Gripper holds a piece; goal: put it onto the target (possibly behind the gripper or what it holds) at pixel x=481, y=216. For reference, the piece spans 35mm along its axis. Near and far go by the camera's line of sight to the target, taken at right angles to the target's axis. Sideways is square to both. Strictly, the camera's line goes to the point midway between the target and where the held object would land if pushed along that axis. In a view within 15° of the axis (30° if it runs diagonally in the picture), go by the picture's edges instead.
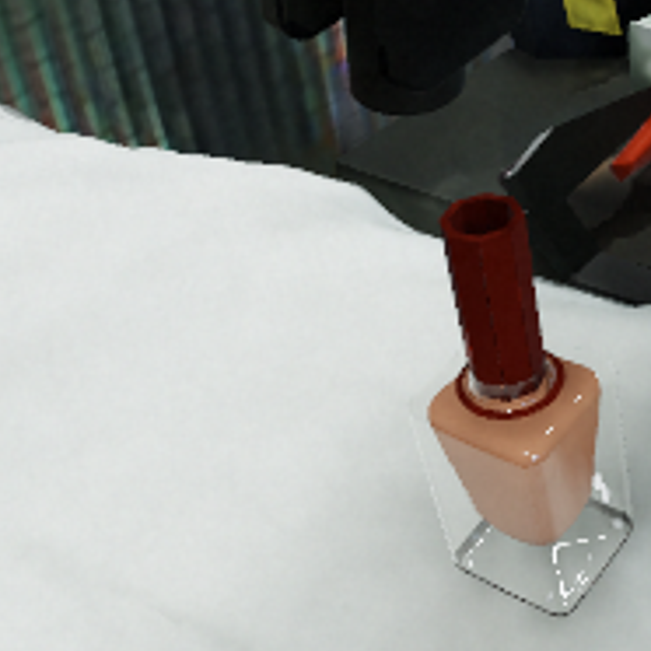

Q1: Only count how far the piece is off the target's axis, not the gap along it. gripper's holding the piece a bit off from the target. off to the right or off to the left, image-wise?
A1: to the left

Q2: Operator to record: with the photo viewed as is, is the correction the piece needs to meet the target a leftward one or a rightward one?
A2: Rightward

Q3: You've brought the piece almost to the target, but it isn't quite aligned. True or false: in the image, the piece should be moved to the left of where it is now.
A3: False

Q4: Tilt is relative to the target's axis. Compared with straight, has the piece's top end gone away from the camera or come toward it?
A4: Toward

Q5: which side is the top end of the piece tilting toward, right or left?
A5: right

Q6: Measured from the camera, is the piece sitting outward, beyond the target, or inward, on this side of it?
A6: Outward

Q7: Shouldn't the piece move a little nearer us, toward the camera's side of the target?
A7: Yes
